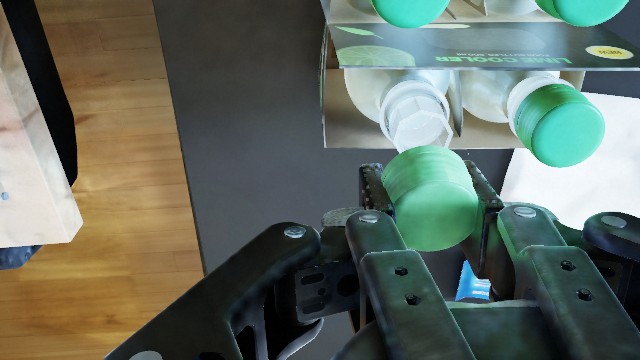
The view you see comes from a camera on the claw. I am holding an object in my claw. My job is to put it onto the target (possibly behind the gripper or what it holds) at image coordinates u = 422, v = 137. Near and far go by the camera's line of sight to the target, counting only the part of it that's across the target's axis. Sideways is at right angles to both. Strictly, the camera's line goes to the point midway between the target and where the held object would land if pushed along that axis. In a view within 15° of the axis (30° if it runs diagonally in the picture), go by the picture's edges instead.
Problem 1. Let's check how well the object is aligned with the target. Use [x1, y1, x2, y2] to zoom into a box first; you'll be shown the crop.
[320, 70, 490, 240]
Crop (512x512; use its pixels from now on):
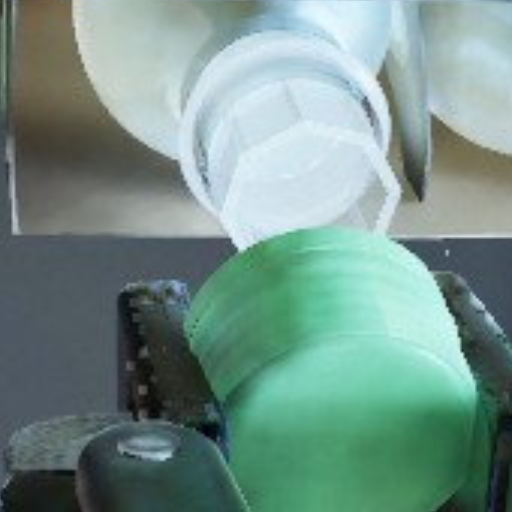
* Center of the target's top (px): (310, 203)
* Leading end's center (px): (311, 337)
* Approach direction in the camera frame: [0.00, -0.49, 0.87]
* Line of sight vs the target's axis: 27°
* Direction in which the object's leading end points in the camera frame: [-0.01, -0.58, 0.81]
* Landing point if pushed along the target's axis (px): (266, 207)
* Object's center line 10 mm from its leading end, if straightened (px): (330, 390)
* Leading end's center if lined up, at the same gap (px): (362, 333)

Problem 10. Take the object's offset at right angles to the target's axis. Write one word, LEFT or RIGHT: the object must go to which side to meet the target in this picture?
RIGHT

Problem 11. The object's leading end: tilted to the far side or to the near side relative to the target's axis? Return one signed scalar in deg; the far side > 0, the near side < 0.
-6
